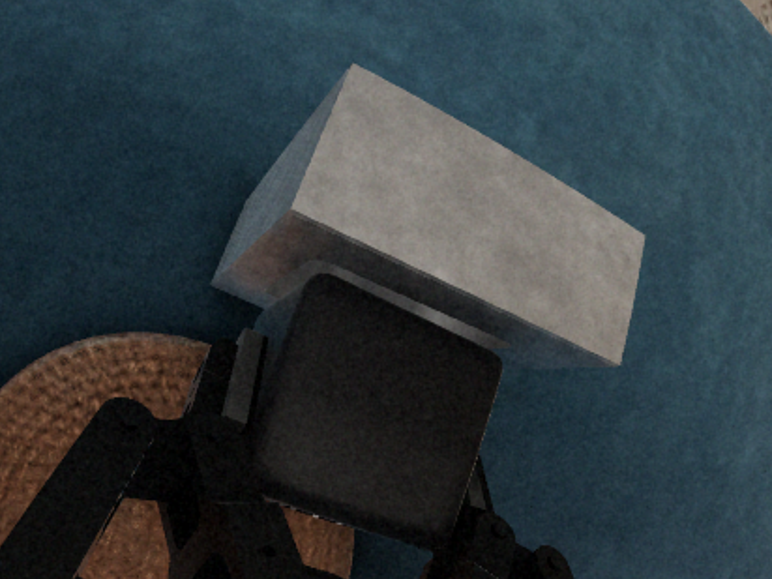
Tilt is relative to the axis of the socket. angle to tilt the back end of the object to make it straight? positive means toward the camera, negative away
-3.9°
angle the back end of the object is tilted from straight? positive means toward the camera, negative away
+3.9°
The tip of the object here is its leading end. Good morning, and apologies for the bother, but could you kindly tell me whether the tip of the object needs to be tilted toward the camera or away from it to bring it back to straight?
Toward
